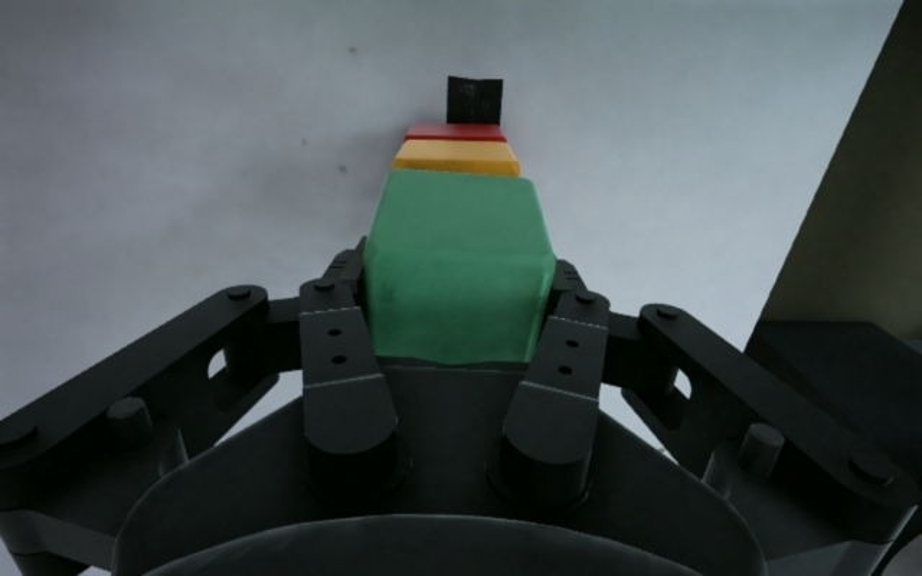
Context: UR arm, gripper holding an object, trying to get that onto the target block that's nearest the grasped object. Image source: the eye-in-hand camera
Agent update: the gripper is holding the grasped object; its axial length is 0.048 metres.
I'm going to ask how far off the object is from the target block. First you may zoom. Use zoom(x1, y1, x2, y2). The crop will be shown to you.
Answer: zoom(330, 90, 640, 400)
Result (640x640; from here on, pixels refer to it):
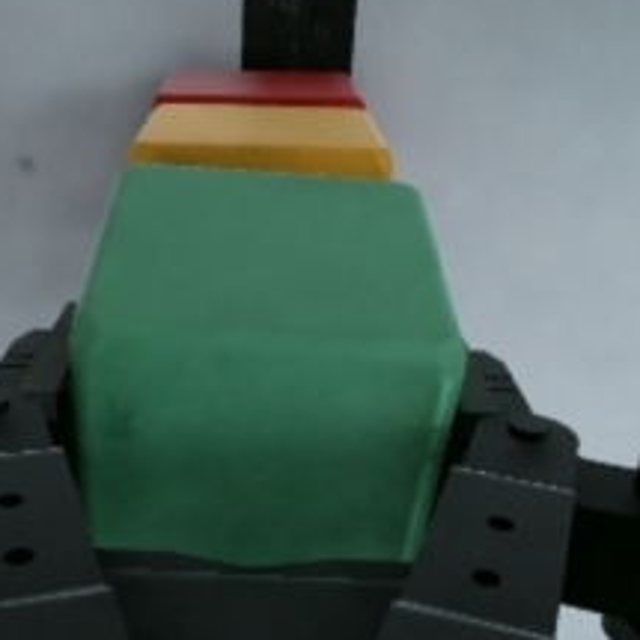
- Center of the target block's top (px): (258, 276)
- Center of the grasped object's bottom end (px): (261, 298)
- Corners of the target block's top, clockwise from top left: (128, 146), (394, 153), (374, 391), (137, 386)
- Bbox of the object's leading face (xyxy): [119, 157, 423, 414]
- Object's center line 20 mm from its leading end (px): (260, 366)
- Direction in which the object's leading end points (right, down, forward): [0.00, -0.62, 0.78]
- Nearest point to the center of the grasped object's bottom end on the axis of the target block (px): (257, 309)
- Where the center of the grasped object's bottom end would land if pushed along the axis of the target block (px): (262, 266)
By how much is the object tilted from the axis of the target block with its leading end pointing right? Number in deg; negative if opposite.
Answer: 0
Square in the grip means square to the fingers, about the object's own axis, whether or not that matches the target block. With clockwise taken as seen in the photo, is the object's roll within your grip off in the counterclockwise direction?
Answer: No
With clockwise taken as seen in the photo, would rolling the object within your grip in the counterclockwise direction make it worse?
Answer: No
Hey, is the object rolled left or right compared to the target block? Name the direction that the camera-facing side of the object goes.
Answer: Right
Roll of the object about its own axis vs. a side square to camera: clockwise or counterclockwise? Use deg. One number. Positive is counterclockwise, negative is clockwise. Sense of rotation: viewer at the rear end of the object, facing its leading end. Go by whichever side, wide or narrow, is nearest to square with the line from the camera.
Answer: -3
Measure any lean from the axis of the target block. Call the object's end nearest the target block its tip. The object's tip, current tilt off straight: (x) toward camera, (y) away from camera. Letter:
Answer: x
